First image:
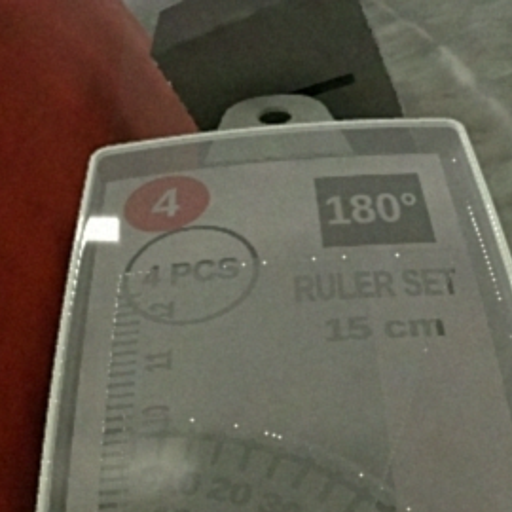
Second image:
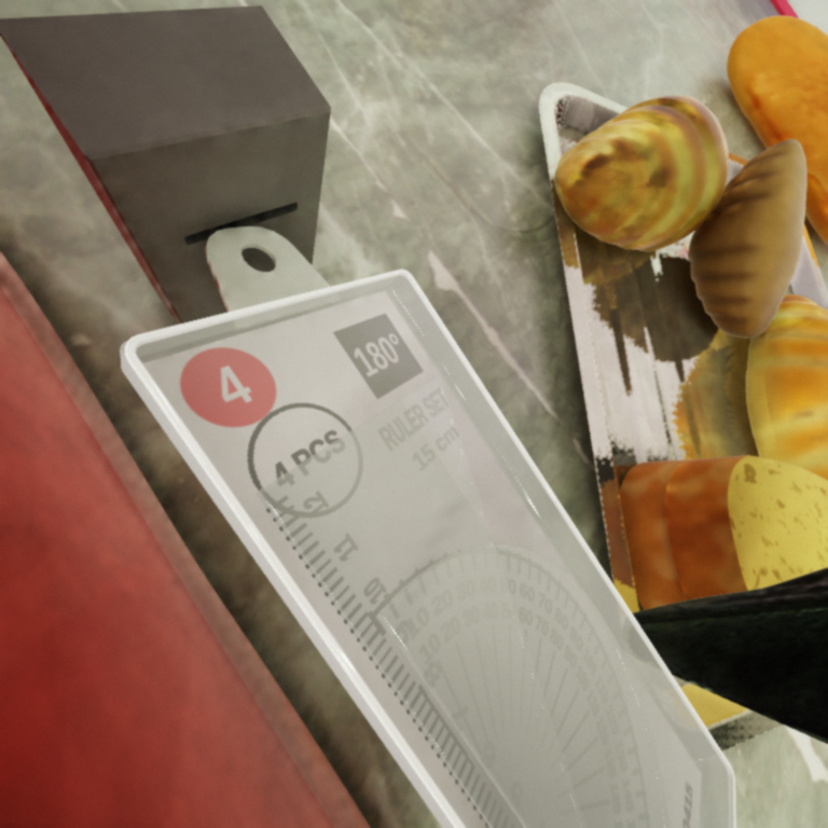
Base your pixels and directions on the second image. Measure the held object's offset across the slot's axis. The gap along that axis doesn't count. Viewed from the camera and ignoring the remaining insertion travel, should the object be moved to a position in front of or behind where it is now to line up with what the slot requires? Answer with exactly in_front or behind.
behind
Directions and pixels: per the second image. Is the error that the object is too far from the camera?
No
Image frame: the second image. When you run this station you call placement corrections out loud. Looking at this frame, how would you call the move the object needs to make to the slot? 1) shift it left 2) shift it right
2
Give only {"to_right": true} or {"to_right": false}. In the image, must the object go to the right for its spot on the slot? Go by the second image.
{"to_right": true}
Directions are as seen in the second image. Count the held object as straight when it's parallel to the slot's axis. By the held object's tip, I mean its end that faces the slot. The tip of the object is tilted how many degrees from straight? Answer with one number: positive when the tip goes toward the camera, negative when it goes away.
+2°
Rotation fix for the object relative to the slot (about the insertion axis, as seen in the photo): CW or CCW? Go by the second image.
CCW
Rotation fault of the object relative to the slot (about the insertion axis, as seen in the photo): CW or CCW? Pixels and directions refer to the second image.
CW
